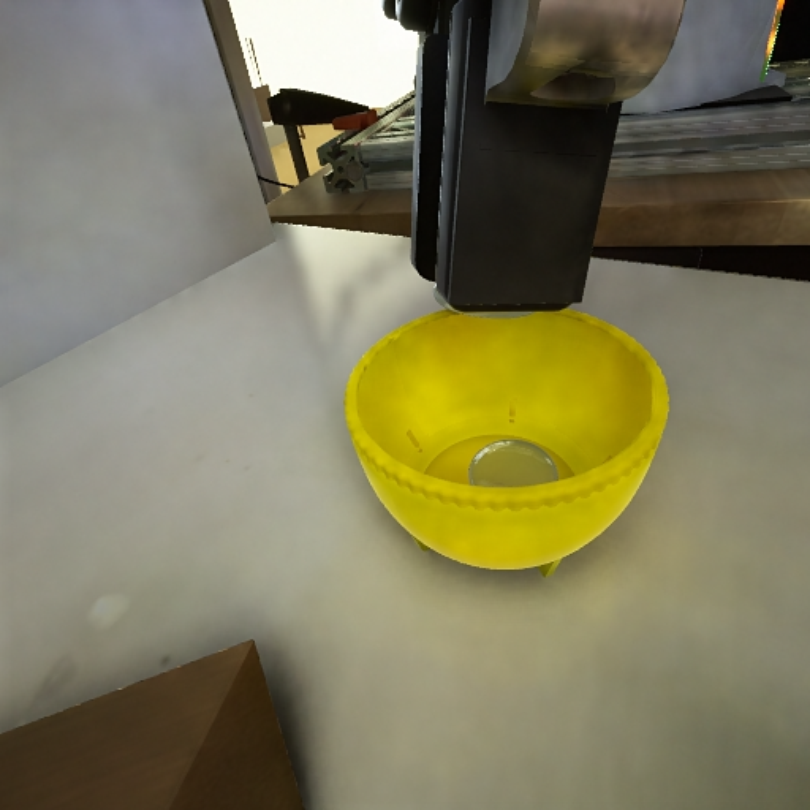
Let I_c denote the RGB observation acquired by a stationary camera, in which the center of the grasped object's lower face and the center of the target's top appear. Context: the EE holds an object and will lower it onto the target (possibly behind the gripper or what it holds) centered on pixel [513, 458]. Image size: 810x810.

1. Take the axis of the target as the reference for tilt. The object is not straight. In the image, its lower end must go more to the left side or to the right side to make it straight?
right
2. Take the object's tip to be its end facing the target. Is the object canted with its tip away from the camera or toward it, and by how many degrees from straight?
Tip toward the camera, 13°
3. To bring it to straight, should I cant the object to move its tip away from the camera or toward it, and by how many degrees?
Tip away from the camera, 13°
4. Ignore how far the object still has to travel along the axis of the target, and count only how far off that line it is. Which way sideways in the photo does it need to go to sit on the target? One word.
right
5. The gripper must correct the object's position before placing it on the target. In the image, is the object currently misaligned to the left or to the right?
To the left
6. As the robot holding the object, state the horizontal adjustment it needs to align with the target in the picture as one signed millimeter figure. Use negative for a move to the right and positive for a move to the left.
-5.0 mm
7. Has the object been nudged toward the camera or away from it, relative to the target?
Away from it
